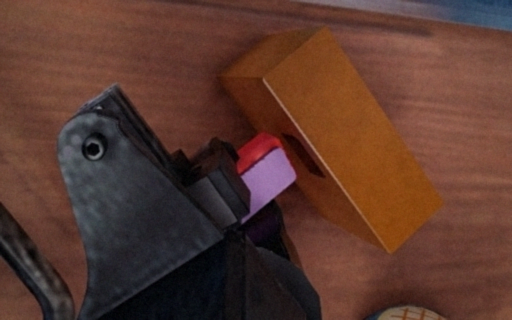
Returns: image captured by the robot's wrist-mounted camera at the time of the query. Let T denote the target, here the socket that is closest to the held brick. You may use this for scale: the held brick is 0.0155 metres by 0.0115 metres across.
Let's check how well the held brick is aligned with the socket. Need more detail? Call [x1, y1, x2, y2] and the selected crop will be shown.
[230, 80, 370, 220]
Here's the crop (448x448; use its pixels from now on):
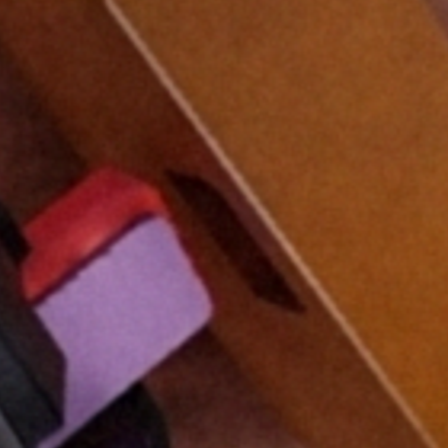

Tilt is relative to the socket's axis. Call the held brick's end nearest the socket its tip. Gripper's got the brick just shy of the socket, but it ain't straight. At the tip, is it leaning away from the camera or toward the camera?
Away

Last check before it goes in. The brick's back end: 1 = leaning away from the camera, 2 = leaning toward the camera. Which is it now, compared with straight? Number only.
2

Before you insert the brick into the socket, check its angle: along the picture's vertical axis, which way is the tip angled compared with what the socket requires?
Down

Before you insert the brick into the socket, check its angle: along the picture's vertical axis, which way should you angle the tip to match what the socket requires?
Up

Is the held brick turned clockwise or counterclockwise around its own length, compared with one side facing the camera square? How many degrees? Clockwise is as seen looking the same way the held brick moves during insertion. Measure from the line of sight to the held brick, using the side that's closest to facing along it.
clockwise, 33°

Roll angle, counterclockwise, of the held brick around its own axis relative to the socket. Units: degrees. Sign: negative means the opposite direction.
-14

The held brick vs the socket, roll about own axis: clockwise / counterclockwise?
clockwise

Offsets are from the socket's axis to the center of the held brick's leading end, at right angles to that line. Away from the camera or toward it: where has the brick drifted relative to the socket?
Away from it

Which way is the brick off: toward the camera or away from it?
Away from the camera, 5 mm.
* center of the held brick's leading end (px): (168, 238)
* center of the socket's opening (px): (235, 242)
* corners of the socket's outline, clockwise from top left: (160, 167), (211, 180), (313, 319), (257, 297)
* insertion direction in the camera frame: [0.75, -0.65, 0.16]
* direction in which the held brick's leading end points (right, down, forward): [0.76, -0.61, 0.24]
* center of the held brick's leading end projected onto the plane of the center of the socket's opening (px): (195, 214)
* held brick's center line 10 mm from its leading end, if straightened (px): (91, 305)
